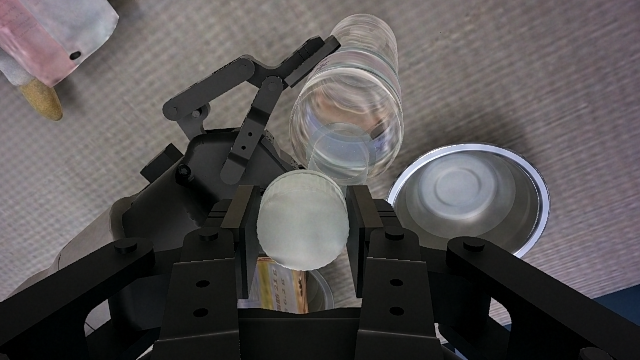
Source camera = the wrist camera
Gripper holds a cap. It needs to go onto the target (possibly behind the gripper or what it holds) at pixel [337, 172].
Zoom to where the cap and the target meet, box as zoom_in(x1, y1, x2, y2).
zoom_in(160, 90, 360, 290)
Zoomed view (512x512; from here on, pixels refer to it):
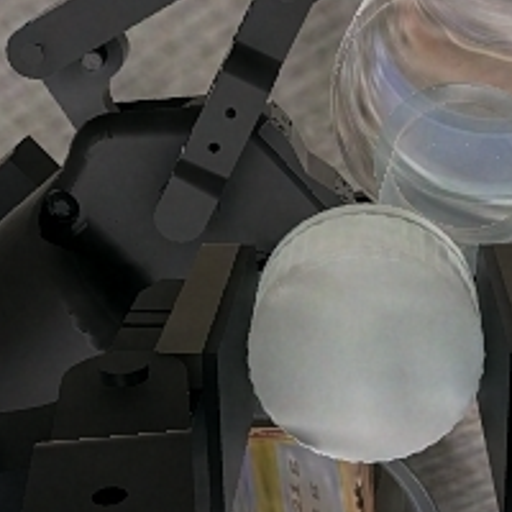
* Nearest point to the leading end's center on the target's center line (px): x=432, y=328

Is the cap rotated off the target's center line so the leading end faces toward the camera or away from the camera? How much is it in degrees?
Away, 12 degrees

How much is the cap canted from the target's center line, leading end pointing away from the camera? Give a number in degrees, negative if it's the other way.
12
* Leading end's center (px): x=367, y=309
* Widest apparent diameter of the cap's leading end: 221 px
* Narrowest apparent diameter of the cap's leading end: 205 px
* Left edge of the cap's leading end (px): x=256, y=288
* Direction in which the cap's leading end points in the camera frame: [-0.01, -0.33, 0.94]

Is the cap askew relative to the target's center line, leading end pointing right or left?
Left

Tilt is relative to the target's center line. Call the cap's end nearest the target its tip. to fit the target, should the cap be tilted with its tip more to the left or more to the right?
right

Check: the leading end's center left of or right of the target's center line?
Left

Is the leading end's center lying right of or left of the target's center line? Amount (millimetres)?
Left, 9.3 mm
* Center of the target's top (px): x=454, y=211
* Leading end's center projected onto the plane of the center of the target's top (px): x=399, y=195
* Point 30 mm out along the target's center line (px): x=435, y=313

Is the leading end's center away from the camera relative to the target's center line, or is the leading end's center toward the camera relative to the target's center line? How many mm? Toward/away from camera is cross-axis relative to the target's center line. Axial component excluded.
Toward, 0.7 mm

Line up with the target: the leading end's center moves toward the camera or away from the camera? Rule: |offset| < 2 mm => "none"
none
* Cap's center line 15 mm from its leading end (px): x=364, y=357
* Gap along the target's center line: 33.8 mm

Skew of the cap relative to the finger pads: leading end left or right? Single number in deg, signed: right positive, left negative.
1
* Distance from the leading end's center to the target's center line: 9.3 mm
